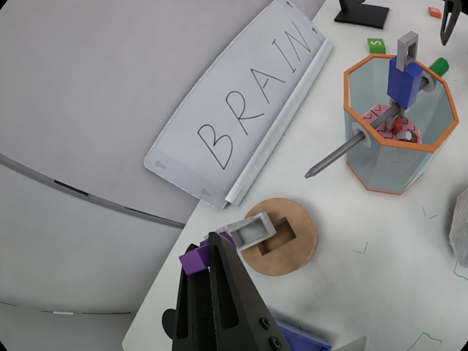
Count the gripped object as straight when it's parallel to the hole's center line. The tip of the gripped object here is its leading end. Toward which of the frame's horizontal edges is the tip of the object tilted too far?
Toward the top edge
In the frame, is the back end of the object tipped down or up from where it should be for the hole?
down
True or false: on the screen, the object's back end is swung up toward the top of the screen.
False
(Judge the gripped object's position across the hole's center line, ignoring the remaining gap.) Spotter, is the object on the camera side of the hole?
No
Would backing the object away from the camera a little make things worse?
Yes
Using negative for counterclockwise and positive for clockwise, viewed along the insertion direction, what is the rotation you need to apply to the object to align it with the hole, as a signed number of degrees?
-3°
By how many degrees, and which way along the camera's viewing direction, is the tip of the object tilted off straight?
11° away from the camera
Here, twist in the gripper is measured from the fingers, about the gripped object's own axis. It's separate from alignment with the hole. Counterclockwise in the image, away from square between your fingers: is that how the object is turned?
No
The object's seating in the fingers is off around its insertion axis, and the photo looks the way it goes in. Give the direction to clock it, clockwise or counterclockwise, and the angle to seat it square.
counterclockwise, 5°
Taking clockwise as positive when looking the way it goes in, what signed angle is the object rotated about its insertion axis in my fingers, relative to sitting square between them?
5°
